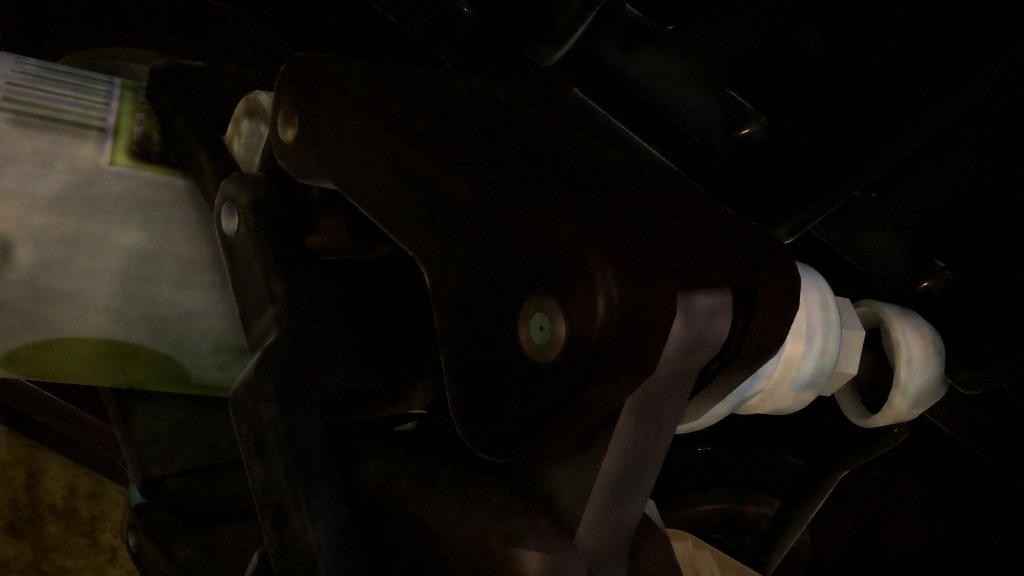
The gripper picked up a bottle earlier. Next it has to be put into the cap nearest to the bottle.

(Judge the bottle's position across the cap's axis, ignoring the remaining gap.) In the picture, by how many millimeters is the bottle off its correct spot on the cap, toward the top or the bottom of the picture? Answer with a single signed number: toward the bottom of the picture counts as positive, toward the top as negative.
-4.4 mm
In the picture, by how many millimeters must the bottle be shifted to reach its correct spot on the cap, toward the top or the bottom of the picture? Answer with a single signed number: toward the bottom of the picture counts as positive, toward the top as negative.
+4.4 mm
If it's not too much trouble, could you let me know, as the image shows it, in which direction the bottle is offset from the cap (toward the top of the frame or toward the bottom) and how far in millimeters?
Toward the top of the frame, 4.4 mm
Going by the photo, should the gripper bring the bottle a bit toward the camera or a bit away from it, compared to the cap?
A bit toward the camera, 2.7 mm.
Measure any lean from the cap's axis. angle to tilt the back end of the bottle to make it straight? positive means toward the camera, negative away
-15.1°
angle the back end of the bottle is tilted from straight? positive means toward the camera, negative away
+15.1°
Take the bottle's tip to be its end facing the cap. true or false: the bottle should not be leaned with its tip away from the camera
true
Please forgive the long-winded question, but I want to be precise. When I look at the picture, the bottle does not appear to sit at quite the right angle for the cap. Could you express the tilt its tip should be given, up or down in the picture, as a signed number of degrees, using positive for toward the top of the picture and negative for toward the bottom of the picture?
+4.9°
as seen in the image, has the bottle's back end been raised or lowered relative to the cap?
it's been raised.
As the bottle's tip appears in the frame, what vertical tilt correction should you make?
Tip tilted up
